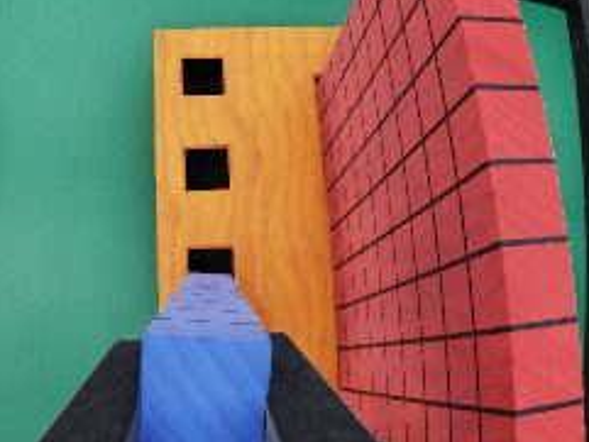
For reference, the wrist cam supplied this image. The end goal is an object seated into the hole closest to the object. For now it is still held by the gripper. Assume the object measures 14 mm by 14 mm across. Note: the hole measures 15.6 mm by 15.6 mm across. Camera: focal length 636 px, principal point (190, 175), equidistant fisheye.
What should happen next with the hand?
Swing the object's top 10.5° up in the image, pivoting on its bottom. Turn it 5.4° counterclockwise, as seen from its top. Move the object 1.1 mm right and 8.8 mm up in the image. Then push it straight in.
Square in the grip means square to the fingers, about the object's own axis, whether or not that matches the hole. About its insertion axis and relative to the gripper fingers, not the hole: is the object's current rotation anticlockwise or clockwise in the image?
clockwise
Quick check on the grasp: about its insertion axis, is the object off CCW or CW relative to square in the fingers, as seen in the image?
CW
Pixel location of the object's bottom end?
(208, 294)
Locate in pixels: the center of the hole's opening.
(211, 270)
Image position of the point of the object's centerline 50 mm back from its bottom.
(208, 311)
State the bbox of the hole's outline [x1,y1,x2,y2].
[186, 245, 237, 295]
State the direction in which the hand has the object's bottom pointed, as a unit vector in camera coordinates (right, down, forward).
[0.03, 0.10, 0.99]
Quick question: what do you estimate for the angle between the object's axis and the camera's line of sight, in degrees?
4.8°
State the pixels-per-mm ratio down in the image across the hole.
2.9
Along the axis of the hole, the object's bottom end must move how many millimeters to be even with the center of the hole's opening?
Can't tell exactly when looking along the axis: roughly 0 to 16 mm. A look from the side would settle it.
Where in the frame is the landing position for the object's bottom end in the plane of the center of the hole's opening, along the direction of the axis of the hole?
(208, 296)
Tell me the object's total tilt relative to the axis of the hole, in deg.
10.7°
